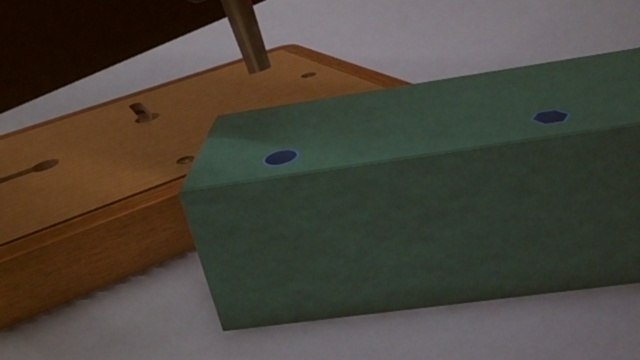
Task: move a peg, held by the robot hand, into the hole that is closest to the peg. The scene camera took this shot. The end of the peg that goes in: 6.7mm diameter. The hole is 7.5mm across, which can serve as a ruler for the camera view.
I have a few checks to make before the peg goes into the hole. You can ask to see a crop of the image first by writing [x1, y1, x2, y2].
[40, 0, 330, 290]
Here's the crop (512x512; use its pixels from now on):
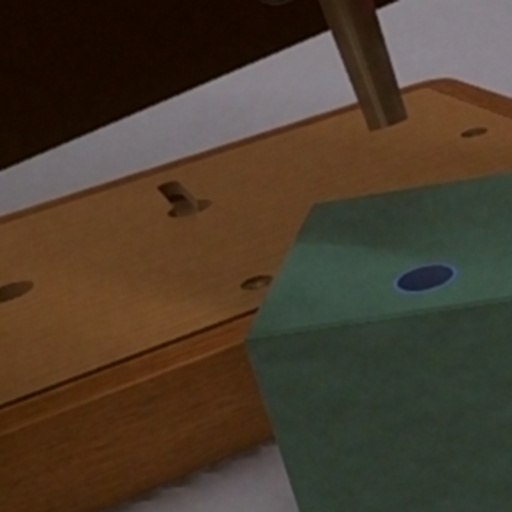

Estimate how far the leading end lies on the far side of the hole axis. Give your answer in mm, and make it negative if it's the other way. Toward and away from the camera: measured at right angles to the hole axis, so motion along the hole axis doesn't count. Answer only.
0.3

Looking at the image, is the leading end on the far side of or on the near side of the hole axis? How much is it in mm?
Far side, 0.3 mm

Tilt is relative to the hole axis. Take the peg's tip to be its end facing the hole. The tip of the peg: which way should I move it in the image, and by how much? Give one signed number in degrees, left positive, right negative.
6°

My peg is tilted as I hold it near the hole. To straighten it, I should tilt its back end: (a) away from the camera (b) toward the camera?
b

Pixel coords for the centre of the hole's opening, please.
(425, 278)

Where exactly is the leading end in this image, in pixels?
(388, 124)

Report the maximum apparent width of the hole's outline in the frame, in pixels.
57 px

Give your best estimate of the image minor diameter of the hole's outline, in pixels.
23 px

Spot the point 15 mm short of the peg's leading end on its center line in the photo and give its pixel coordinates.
(347, 3)

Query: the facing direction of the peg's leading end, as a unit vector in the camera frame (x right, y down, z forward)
[0.30, 0.91, 0.27]

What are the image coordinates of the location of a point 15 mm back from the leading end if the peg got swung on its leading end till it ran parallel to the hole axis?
(359, 1)

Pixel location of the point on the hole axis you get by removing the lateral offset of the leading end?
(388, 125)

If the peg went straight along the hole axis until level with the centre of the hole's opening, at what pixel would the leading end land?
(424, 277)

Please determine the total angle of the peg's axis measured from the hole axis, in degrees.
13 degrees
